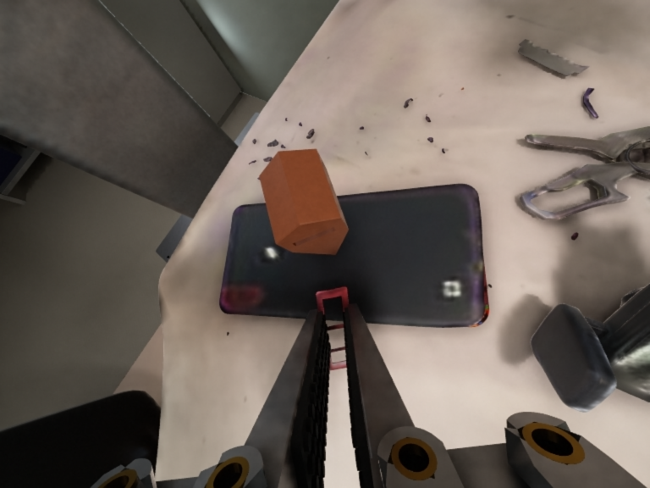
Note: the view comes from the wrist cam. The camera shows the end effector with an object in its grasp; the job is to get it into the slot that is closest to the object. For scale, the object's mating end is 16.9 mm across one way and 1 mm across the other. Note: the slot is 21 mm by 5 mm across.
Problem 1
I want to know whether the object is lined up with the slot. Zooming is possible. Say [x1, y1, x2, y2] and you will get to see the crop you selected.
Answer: [190, 170, 440, 420]
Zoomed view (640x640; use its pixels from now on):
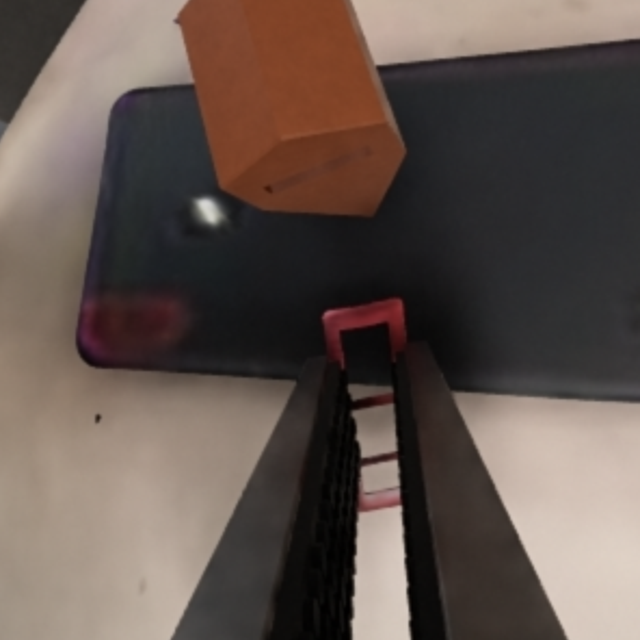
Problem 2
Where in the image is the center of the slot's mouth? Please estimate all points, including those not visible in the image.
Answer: [318, 170]
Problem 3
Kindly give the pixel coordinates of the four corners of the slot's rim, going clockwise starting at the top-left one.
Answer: [262, 188], [367, 145], [374, 153], [272, 194]
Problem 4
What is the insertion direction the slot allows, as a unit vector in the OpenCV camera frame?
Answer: [-0.29, -0.90, 0.32]
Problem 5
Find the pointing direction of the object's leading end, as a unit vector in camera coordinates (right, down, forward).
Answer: [-0.18, -0.98, 0.09]
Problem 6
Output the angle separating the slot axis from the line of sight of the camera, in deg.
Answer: 69°
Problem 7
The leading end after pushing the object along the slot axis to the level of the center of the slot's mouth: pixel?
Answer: [329, 200]
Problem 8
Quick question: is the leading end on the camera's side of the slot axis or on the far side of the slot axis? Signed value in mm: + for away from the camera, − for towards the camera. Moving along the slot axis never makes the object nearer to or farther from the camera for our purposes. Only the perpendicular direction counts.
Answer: 18
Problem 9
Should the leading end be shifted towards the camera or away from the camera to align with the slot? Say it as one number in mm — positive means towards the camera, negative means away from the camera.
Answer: 18
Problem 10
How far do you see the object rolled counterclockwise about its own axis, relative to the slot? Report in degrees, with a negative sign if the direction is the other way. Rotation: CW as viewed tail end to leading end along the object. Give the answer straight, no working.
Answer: -6
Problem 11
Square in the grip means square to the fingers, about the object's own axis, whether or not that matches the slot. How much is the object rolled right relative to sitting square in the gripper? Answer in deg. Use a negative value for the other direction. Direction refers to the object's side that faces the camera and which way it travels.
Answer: -3
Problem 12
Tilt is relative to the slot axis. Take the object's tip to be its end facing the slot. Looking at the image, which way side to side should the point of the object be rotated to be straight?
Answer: Left
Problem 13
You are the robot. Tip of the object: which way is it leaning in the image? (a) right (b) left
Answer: a
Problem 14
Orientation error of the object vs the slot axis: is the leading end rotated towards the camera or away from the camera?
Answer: towards
